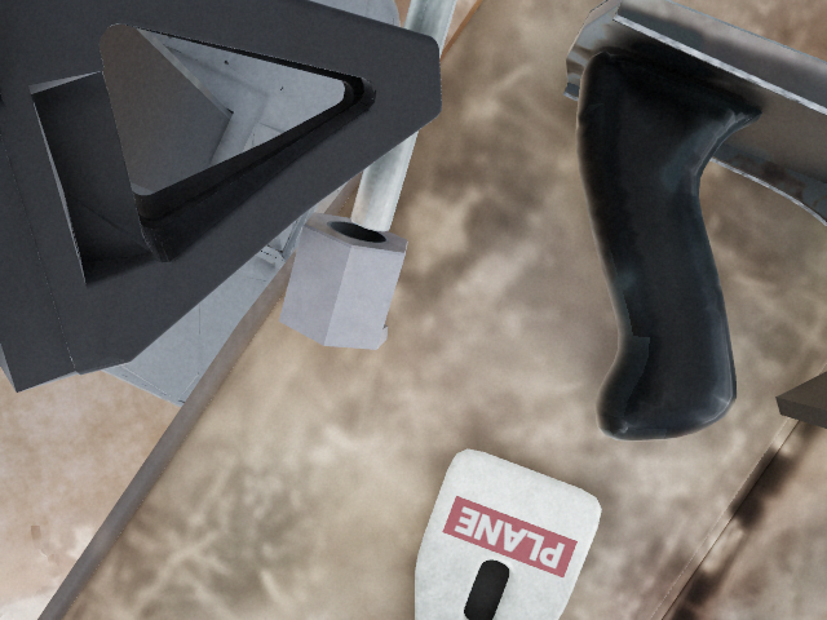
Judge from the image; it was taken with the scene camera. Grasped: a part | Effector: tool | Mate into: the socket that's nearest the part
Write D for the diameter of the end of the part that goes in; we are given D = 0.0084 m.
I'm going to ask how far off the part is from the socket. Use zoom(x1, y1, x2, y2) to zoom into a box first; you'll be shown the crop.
zoom(290, 120, 450, 280)
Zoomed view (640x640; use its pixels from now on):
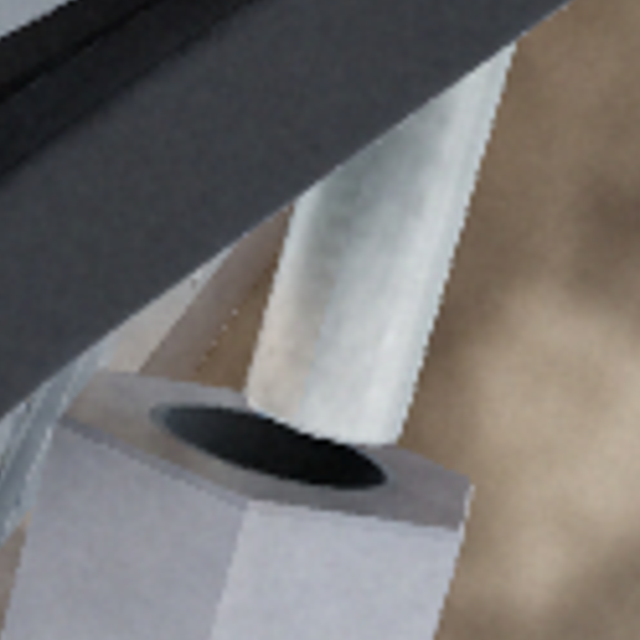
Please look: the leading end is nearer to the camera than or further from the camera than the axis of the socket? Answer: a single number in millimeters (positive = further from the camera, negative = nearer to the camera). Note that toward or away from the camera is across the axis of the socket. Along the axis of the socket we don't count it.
-8.6
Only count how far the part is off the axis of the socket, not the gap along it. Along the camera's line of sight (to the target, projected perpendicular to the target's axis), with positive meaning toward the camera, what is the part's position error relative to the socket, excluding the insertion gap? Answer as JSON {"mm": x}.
{"mm": 8.6}
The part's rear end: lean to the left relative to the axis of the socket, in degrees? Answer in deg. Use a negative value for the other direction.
-0.3
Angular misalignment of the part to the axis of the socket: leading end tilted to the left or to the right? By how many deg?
0.3° left
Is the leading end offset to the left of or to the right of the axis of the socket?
Right
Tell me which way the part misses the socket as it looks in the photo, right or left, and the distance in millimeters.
Right, 1.9 millimeters
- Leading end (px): (317, 427)
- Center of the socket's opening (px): (274, 446)
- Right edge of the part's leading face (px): (396, 450)
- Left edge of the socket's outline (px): (160, 413)
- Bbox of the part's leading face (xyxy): [239, 398, 395, 457]
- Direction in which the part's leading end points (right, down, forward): [-0.29, 0.90, 0.32]
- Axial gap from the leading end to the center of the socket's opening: 3.7 mm
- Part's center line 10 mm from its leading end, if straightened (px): (370, 241)
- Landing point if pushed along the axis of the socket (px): (298, 494)
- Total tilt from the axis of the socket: 0.9°
